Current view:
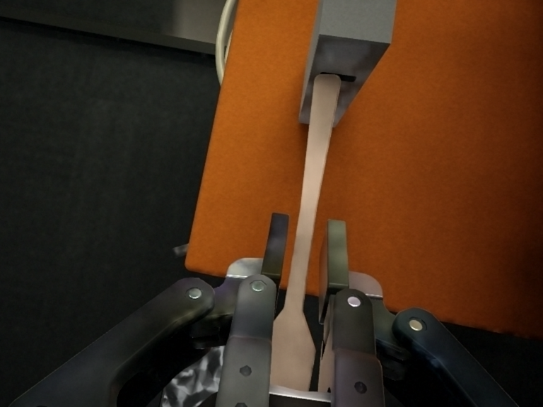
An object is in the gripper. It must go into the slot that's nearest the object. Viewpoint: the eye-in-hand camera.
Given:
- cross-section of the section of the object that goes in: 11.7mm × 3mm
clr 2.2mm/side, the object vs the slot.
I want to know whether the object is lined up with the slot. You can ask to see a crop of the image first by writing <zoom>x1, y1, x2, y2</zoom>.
<zoom>270, 30, 410, 170</zoom>
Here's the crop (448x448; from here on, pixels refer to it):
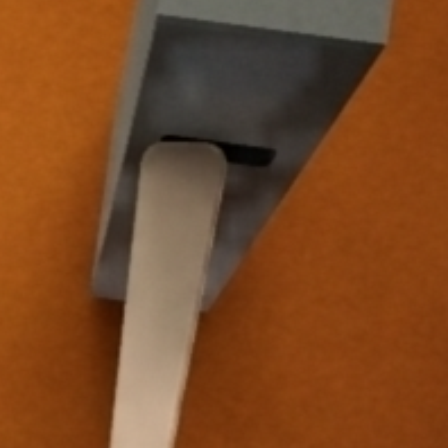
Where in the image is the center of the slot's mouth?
[216, 151]
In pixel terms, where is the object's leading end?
[186, 144]
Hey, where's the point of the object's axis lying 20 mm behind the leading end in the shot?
[165, 285]
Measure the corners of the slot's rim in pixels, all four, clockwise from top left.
[161, 133], [279, 149], [268, 168], [155, 152]
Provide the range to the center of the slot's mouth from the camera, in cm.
18.3 cm
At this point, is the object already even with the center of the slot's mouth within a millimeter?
Yes
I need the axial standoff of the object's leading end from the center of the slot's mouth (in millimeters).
0
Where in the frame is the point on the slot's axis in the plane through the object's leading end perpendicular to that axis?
[216, 153]
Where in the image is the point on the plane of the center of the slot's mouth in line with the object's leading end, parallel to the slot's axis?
[187, 142]
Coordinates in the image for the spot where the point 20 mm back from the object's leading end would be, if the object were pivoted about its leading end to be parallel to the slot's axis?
[167, 286]
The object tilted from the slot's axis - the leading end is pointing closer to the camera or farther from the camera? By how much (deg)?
1° farther
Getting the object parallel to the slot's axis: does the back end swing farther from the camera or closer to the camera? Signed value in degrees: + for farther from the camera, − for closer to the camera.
1
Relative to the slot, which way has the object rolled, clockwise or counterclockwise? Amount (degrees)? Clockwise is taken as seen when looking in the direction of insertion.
17° counterclockwise
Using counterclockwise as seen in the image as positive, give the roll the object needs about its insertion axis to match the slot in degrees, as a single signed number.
-17
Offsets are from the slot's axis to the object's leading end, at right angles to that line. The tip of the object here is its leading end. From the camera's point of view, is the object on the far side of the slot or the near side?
The near side
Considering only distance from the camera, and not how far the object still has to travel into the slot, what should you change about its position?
Move it farther from the camera
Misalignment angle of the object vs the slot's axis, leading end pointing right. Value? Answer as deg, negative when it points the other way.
1
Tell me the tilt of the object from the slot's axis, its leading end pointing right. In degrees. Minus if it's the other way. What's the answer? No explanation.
1
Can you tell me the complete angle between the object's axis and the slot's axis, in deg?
2
